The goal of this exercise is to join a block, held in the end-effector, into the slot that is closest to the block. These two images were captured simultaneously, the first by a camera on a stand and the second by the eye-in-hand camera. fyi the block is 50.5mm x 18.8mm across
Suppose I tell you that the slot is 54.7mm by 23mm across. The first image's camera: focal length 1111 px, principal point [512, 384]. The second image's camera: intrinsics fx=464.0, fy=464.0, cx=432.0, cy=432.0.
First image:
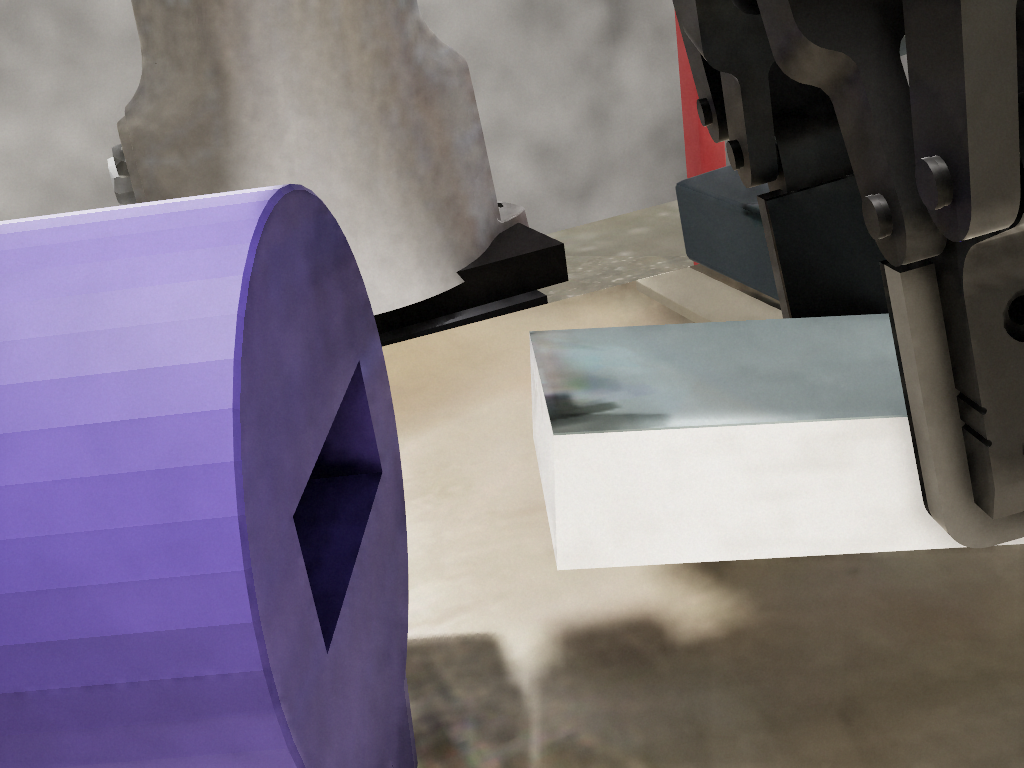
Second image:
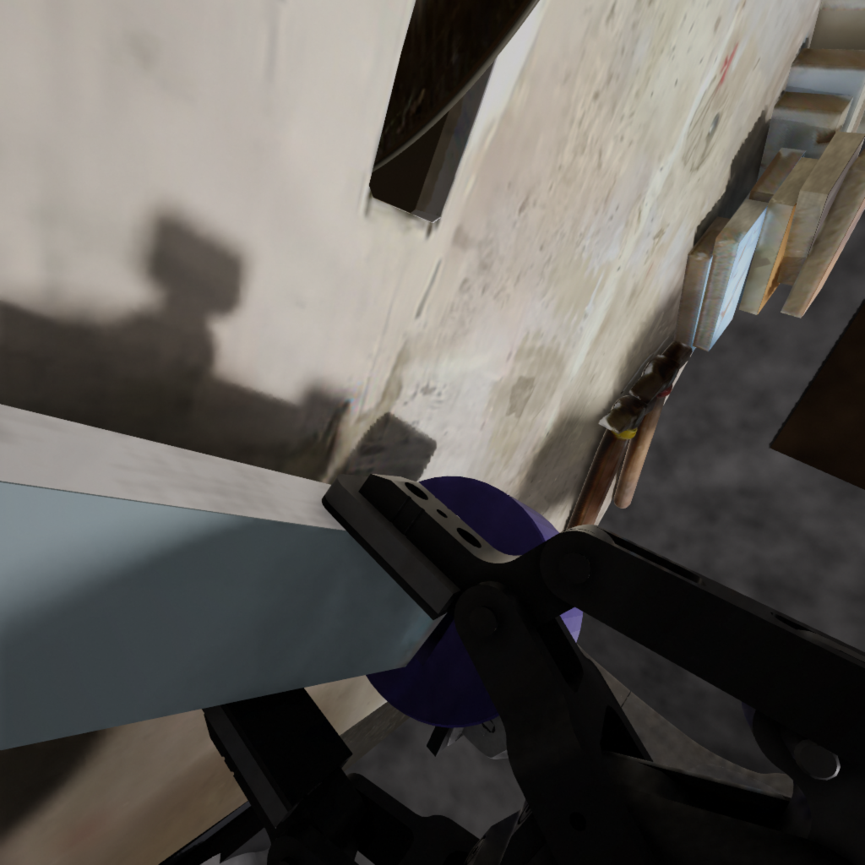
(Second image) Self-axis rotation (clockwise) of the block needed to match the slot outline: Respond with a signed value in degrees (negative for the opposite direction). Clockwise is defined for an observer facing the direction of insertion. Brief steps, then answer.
Across its leading end, its midline runs from [390, 644] to [474, 533]
Matched to the slot, that would run from [395, 650] to [469, 528]
So it's rolled about 6° clockwise
Final answer: -6
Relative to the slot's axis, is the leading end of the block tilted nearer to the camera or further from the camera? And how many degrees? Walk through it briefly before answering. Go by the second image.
If it were straight, the block would be seen about 27° from end-on
It's seen about 35° from end-on
Its rear end leans 35 - 27 = 8° further from the camera, so its leading end points nearer to the camera
Final answer: 8° nearer
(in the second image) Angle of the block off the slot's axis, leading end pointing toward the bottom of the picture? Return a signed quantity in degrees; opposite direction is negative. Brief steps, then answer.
Leading end at [431, 590]
50 mm back along its center line: [323, 589]
If it were straight, that would be at [343, 588]
The difference has a component of 1.6 px toward the bottom of the picture
At about 4.11 px/mm, that's 1.6 / 4.11 = 0.4 mm
Its rear end leans asin(0.4 / 50) = 0° that way
Final answer: 0
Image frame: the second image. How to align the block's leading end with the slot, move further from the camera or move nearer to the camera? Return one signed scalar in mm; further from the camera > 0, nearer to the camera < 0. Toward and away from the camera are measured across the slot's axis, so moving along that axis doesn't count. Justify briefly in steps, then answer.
The second image: leading end at [431, 590], slot at [439, 591]
The first image: leading end at [541, 435], slot at [345, 490]
Let g be the gap along the axis, d the offset away from the second image's camera, and s the offset downward in the second image
s ≈ -0.4 mm
In the second image it looks 2.8 mm out along the axis: 0.44 g + 0.9 d = 2.8
In the first image it looks 29.4 mm out along the axis: 0.97 g + 0.22 d + 0.1 s = 29.4
Solving: g = 33.3 mm, d = -13.2 mm
Final answer: +13.2
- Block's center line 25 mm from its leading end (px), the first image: [708, 426]
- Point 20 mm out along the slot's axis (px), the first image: [467, 478]
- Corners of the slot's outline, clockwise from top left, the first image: [359, 360], [382, 472], [327, 654], [292, 516]
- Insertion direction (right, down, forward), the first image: [-0.99, 0.11, 0.09]
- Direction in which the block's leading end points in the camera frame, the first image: [-1.00, 0.05, -0.03]
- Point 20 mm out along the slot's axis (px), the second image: [416, 591]
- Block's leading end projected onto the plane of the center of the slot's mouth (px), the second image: [469, 590]
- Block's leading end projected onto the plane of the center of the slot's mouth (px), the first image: [322, 458]
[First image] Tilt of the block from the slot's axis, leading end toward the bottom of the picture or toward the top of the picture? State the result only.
Up
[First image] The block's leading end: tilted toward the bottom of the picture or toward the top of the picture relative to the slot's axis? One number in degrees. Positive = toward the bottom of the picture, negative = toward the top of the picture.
-3
